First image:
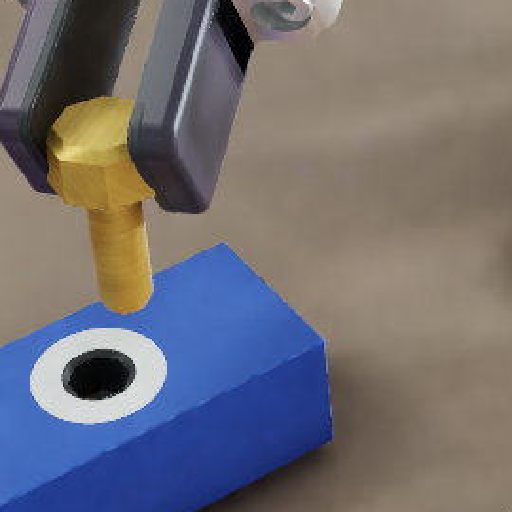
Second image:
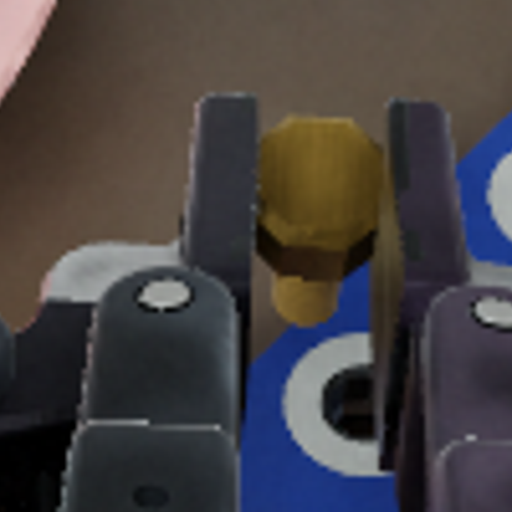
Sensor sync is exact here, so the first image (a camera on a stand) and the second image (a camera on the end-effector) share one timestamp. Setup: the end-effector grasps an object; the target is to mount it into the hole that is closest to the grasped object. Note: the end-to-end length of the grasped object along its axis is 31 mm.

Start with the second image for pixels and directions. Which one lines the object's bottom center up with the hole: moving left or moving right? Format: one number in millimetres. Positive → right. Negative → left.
9
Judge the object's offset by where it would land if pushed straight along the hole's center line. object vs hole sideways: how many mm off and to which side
9 mm, left
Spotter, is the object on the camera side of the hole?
No
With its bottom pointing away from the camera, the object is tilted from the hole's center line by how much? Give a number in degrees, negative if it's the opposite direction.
5
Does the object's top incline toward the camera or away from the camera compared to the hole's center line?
Toward
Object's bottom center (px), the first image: [127, 302]
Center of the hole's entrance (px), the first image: [98, 374]
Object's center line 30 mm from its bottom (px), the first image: [103, 127]
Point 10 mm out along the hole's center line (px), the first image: [89, 326]
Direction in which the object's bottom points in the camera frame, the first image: [0.07, 0.80, 0.60]
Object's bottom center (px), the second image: [305, 303]
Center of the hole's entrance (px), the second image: [364, 403]
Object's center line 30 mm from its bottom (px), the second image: [318, 177]
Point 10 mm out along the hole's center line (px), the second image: [369, 366]
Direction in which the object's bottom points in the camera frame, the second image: [-0.03, 0.46, 0.89]
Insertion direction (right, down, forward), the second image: [-0.02, 0.53, 0.85]
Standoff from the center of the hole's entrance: 19 mm
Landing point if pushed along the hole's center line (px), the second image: [300, 379]
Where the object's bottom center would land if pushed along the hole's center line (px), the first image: [143, 397]
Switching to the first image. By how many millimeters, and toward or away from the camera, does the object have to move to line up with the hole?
7 mm away from the camera.
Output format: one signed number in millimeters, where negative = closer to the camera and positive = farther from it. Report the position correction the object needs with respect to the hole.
7
